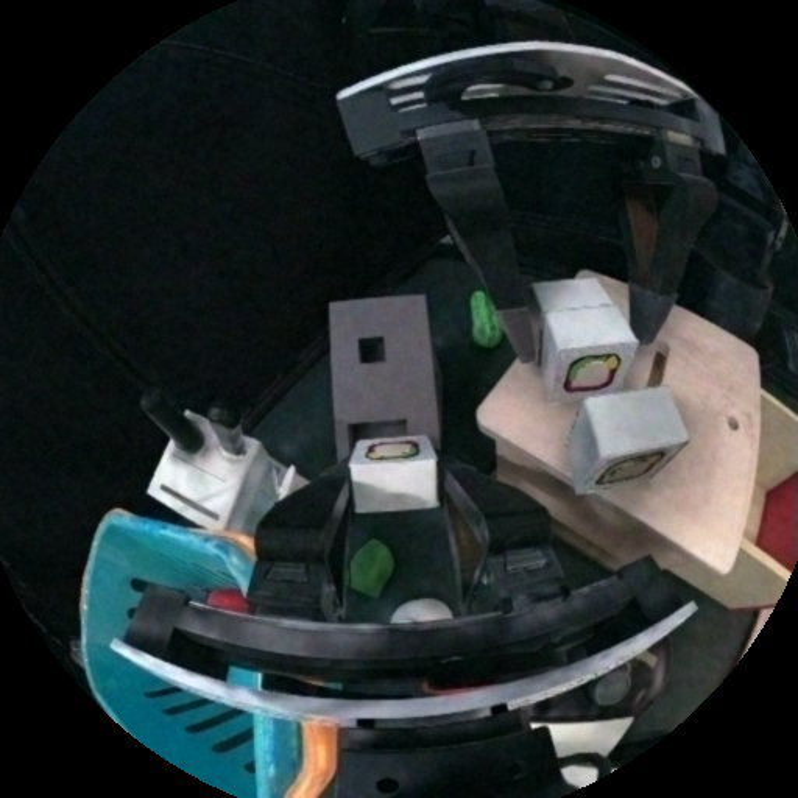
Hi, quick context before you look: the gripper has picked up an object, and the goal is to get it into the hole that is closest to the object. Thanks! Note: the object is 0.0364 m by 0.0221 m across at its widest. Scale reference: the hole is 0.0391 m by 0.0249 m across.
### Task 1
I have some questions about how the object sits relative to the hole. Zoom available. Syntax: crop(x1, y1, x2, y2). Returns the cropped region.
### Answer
crop(310, 360, 490, 540)
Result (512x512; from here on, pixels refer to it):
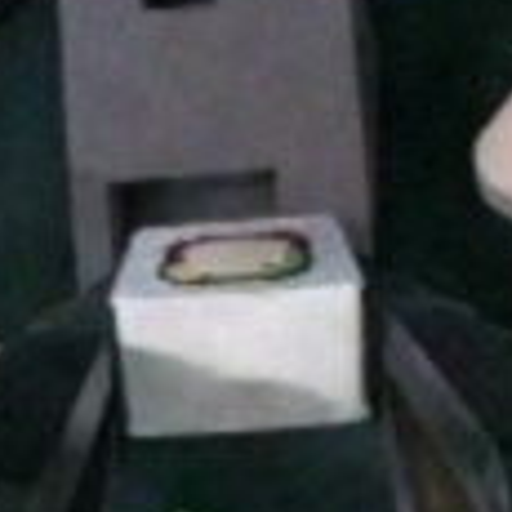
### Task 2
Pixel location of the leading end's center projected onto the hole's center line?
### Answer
(182, 241)
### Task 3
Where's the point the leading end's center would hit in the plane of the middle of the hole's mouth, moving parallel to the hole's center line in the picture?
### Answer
(240, 260)
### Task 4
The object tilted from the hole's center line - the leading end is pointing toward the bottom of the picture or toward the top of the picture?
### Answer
up
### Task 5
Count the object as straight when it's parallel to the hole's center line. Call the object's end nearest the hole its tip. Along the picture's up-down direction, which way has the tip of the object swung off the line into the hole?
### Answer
Upward
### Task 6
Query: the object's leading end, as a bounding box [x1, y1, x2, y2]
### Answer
[135, 214, 338, 339]
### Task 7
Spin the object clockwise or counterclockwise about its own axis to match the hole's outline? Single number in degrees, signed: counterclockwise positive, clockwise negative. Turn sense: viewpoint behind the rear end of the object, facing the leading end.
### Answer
1
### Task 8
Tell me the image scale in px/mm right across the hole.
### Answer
4.4
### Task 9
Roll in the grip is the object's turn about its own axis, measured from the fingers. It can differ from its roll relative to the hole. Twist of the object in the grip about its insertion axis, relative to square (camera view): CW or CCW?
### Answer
CCW
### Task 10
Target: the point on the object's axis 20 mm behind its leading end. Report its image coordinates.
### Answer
(240, 320)
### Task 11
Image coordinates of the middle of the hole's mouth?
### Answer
(194, 229)
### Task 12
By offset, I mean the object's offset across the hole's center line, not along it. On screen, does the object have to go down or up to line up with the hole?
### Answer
Up
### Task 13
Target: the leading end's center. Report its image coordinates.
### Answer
(238, 278)
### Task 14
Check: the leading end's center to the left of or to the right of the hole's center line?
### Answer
right
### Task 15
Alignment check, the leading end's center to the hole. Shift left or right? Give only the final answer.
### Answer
left
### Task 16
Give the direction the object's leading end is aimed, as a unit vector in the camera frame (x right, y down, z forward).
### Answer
[-0.03, -0.15, 0.99]
